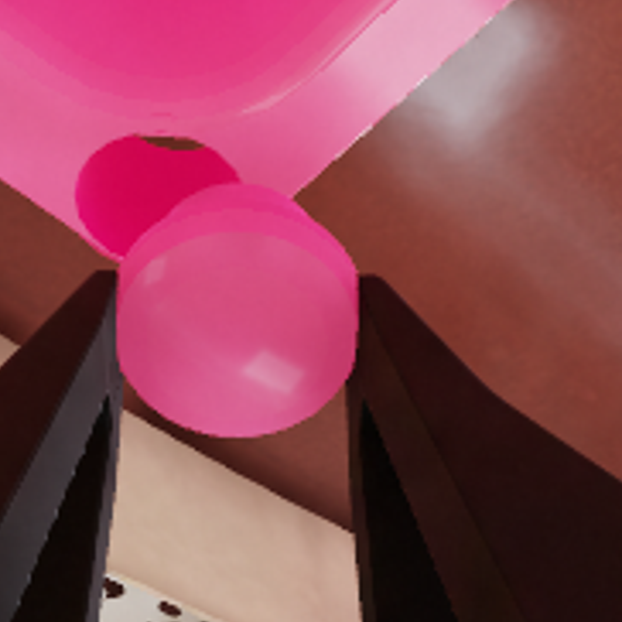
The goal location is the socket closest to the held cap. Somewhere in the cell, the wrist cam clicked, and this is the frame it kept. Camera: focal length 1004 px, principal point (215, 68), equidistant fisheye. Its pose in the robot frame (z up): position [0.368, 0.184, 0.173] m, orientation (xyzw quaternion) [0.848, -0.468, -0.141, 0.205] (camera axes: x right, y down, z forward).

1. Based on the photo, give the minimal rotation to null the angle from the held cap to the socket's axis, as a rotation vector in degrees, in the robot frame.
[6, -12, 0]
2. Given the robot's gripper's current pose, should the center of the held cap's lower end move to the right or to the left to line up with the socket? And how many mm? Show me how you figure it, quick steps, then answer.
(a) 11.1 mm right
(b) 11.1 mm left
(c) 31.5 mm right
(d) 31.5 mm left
Leading end at (237, 261), socket at (160, 202)
Gap along the axis ≈ 11.6 mm
Pushed straight in, it lands at (240, 207)
Its miss has a component of 80.0 px to the right
Scale that way ≈ 7.21 px/mm
Offset = 80.0 / 7.21 = 11.1 mm
=> b
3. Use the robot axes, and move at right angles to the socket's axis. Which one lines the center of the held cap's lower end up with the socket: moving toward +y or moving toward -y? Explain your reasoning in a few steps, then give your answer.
Move to the right ≈ -11.1 mm, along [0.45, -0.90, 0.00]
Move away from the viewer ≈ 0.5 mm, along [-0.90, -0.45, 0.00]
y: -11.1 × -0.9 + 0.5 × -0.45 = 9.8 mm
=> +y
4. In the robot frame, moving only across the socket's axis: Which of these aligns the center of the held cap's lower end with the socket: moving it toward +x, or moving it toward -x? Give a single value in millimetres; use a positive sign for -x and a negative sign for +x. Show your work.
Move to the right ≈ -11.1 mm, along [0.45, -0.90, 0.00]
Move away from the viewer ≈ 0.5 mm, along [-0.90, -0.45, 0.00]
x: -11.1 × 0.45 + 0.5 × -0.9 = -5.4 mm
=> +5.4
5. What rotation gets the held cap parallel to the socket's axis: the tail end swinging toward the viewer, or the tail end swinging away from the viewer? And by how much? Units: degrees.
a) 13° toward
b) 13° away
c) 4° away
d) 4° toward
b
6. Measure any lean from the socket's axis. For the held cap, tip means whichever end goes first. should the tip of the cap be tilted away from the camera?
no
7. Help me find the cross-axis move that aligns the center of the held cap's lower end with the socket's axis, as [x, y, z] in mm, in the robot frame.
[-5.4, 9.7, 0.0]
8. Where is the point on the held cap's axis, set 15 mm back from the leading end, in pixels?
(236, 318)
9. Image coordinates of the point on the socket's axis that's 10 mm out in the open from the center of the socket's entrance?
(153, 247)
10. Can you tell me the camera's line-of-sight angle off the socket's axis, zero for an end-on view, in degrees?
37°
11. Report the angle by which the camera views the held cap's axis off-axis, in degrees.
27°
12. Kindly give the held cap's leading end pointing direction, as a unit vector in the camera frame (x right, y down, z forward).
[0.03, -0.27, 0.96]
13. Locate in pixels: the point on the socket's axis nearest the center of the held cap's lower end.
(152, 255)
